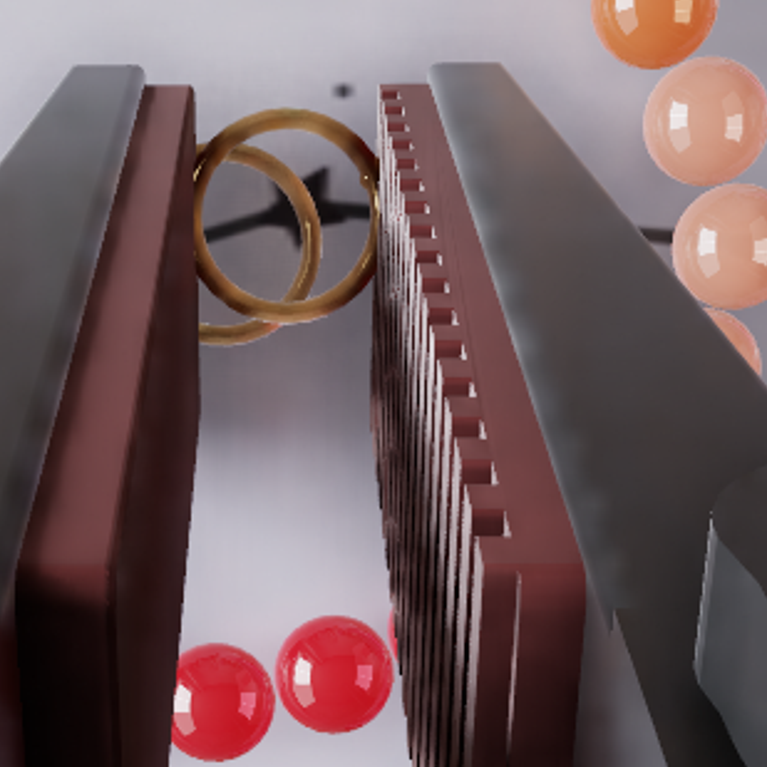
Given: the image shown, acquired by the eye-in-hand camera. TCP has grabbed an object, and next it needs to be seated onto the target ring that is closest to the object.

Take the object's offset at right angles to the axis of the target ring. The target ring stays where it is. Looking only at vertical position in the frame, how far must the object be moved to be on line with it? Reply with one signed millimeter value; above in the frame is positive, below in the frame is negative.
-1.2 mm

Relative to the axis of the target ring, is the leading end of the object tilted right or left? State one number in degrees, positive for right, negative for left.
5

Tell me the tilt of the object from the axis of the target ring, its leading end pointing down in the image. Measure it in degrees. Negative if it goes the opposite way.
-3

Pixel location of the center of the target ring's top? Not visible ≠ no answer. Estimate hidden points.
[219, 237]

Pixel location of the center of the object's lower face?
[291, 214]

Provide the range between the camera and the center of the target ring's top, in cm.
12.8 cm

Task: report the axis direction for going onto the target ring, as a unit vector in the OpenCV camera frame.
[-0.07, -0.19, 0.98]

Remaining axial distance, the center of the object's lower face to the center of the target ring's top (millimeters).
Unclear from nearly end-on: roughly 0 to 7 mm. A look from the side would help.

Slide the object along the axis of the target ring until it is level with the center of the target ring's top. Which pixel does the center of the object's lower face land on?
[284, 217]
